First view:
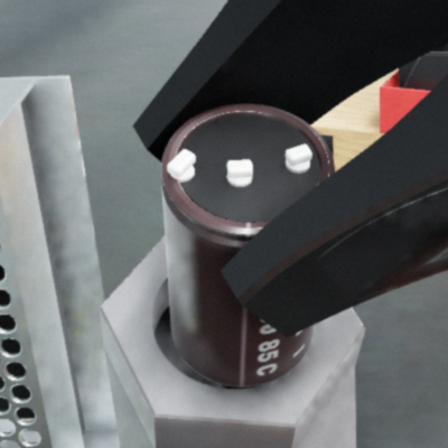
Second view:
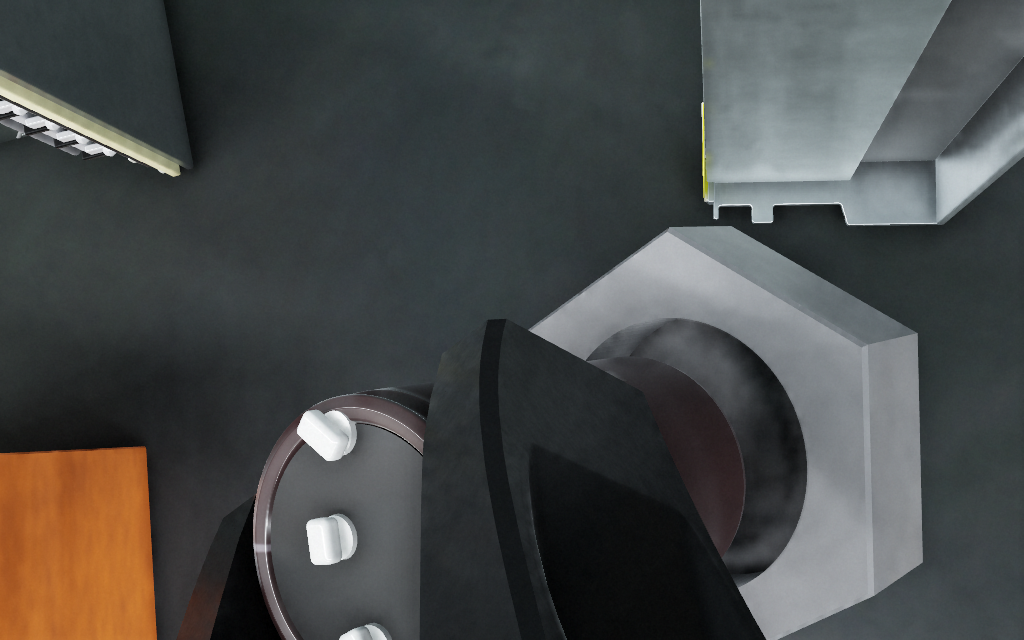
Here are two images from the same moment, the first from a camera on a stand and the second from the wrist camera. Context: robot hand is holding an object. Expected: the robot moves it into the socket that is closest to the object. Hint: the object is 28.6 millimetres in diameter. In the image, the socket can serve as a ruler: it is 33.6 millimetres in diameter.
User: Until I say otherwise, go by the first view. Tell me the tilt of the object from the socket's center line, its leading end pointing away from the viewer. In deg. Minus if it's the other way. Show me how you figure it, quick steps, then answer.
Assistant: If it were straight, the object would be seen about 31° from end-on
It's seen about 32° from end-on
Its rear end leans 32 - 31 = 1° away from the viewer, so its leading end points toward the viewer
=> -1
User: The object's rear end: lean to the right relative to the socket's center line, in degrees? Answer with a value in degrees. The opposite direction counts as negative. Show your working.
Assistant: Leading end at (242, 328)
50 mm back along its center line: (249, 164)
If it were straight, that would be at (256, 169)
The difference has a component of 7.6 px to the left
At about 6.16 px/mm, that's 7.6 / 6.16 = 1.2 mm
Its rear end leans asin(1.2 / 50) = 1° that way, so its leading end points to the right
=> -1
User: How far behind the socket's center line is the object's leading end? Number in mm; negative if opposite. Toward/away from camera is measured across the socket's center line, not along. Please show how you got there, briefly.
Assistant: The first view: leading end at (242, 328), socket at (233, 317)
The second view: leading end at (640, 473), socket at (674, 457)
Let g be the gap along the axis, d the offset away from the first view's camera, and s the offset to the right in the first view
s ≈ 1.9 mm
In the first view it looks -2.2 mm out along the axis: 0.53 g + 0.85 d - 0.01 s = -2.2
In the second view it looks 4.5 mm out along the axis: 0.51 g - 0.81 d + 0.28 s = 4.5
Solving: g = 1.9 mm, d = -3.7 mm
=> -3.7
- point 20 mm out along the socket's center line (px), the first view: (237, 261)
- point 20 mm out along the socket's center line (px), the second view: (583, 486)
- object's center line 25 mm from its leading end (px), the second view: (522, 508)
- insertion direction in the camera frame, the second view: [0.59, -0.07, 0.80]
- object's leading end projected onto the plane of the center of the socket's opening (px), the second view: (648, 470)
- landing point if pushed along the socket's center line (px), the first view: (241, 333)
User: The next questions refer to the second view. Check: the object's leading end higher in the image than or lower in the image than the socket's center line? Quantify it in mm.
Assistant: 0.6 mm lower
